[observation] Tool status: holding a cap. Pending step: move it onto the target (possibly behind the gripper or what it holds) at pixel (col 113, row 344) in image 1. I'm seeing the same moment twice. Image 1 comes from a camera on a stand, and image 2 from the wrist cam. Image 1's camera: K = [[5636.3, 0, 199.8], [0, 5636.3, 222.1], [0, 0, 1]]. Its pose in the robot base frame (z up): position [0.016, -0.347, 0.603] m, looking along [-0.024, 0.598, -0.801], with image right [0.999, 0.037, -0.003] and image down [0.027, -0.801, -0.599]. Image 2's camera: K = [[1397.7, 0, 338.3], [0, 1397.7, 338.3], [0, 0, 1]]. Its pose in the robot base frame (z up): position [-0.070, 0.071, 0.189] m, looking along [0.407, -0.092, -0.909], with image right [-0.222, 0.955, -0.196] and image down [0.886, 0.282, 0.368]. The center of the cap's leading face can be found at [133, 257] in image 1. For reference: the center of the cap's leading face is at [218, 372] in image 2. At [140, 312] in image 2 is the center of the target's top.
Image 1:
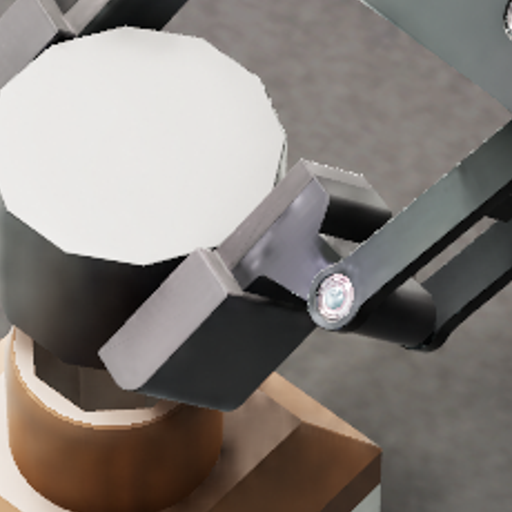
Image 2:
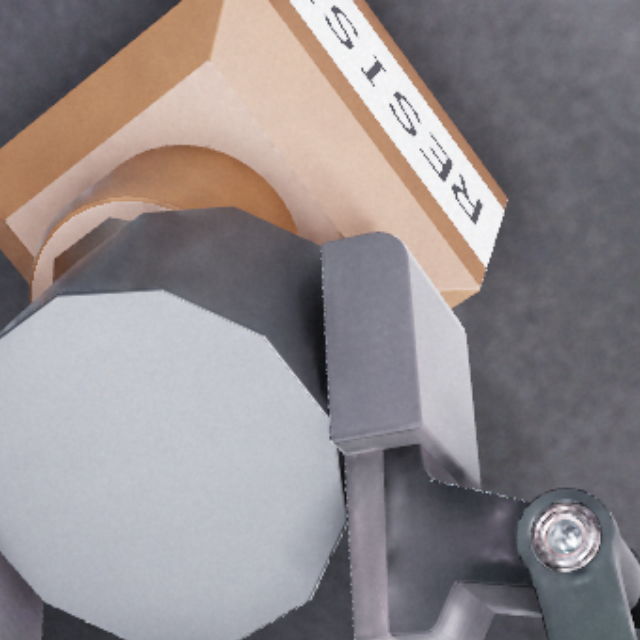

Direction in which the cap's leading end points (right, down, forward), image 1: [-0.02, 0.60, 0.80]
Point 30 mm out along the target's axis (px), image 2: [21, 440]
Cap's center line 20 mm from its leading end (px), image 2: [154, 467]
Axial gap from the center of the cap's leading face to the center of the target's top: 4 mm
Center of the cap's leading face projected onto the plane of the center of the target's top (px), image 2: [229, 357]
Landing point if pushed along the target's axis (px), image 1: [134, 276]

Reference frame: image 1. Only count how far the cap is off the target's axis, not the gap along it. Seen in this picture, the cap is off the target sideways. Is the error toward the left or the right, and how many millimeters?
Toward the right, 3 mm

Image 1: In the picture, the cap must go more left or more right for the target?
More left

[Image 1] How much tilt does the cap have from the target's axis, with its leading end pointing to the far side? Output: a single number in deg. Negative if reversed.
0

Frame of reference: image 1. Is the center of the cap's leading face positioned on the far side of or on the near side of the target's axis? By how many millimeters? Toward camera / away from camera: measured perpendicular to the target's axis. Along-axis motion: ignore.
Far side, 10 mm
